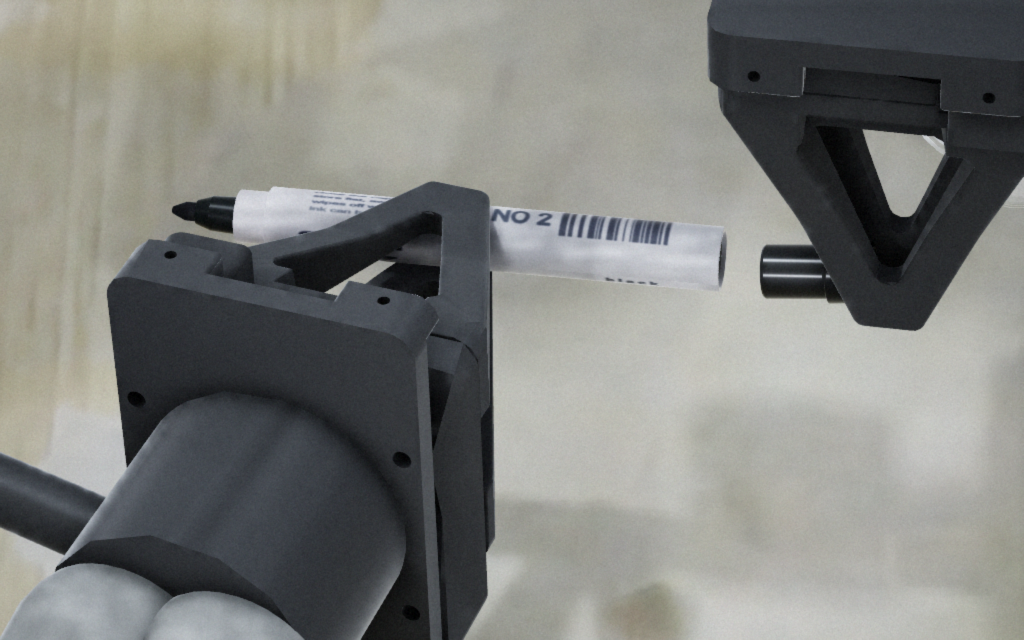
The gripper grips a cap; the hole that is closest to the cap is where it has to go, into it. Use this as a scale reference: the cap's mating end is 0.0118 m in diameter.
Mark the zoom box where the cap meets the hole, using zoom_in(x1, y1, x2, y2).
zoom_in(670, 200, 850, 380)
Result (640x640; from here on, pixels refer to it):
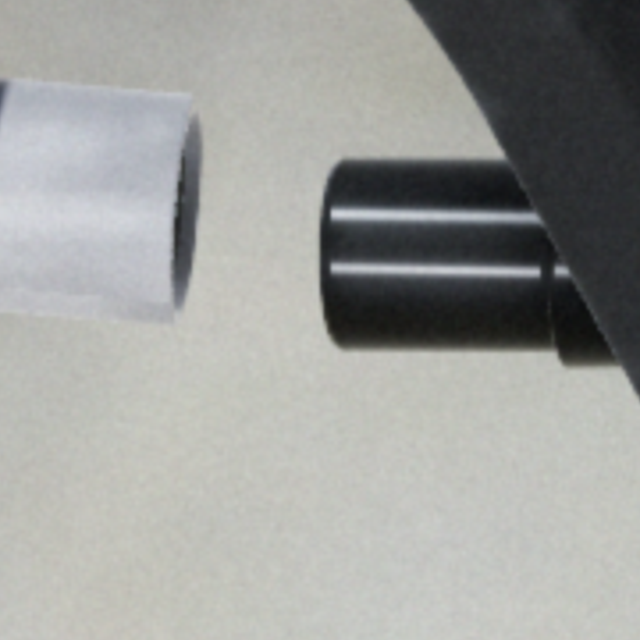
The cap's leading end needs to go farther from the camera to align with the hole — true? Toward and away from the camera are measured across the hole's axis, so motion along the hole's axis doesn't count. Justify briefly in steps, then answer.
Leading end at [334, 254], hole at [187, 211]
Gap along the axis ≈ 8.7 mm
Pushed straight in, it lands at [191, 241]
Its miss has a component of 7.1 px farther from the camera
Scale that way ≈ 1.88 px/mm
Offset = 7.1 / 1.88 = 3.8 mm
Answer: no
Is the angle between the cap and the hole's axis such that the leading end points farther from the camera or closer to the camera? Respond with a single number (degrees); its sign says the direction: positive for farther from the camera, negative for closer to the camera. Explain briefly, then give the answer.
If it were straight, the cap would be seen about 84° from end-on
It's seen about 80° from end-on
Its tail end leans 84 - 80 = 4° closer to the camera, so its leading end points farther from the camera
Answer: 4
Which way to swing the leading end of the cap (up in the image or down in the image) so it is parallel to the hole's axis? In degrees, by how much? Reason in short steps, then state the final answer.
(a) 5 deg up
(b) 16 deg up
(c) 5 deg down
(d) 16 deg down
Leading end at [334, 254]
10 mm back along its center line: [497, 254]
If it were straight, that would be at [498, 269]
The difference has a component of 14.6 px up in the image
At about 16.55 px/mm, that's 14.6 / 16.55 = 0.9 mm
Its tail end leans asin(0.9 / 10) = 5° that way, so its leading end points down in the image
Answer: a
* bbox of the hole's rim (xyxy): [172, 112, 201, 310]
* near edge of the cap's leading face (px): [317, 253]
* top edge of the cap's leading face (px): [334, 157]
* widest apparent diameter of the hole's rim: 199 px
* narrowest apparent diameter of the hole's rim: 23 px
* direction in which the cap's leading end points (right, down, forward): [-0.97, 0.00, 0.24]
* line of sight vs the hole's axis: 83 deg
